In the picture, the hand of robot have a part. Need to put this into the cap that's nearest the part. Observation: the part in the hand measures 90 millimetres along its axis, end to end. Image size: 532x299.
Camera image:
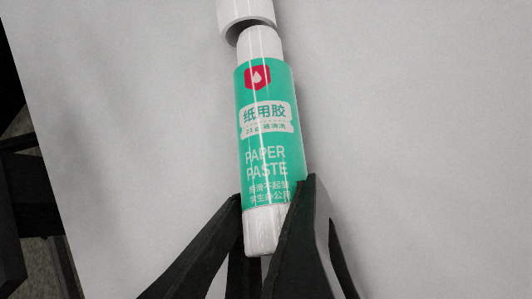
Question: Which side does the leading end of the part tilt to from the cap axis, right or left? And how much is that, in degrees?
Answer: Right, 3°
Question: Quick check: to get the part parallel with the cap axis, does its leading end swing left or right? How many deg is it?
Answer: Left, 3°
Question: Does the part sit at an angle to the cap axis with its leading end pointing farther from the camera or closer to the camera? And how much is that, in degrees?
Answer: Farther, 6°
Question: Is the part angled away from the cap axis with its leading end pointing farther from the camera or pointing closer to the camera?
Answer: Farther
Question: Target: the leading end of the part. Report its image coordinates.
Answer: (258, 39)
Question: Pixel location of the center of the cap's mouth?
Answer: (249, 35)
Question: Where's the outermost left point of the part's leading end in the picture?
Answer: (238, 42)
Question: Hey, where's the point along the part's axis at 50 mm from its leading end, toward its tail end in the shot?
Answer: (269, 144)
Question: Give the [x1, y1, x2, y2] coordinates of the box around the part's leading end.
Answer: [238, 24, 278, 52]
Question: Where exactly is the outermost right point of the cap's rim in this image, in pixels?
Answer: (272, 31)
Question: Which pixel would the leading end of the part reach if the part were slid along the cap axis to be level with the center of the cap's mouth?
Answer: (257, 34)
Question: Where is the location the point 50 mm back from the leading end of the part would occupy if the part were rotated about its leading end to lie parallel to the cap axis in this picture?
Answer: (276, 147)
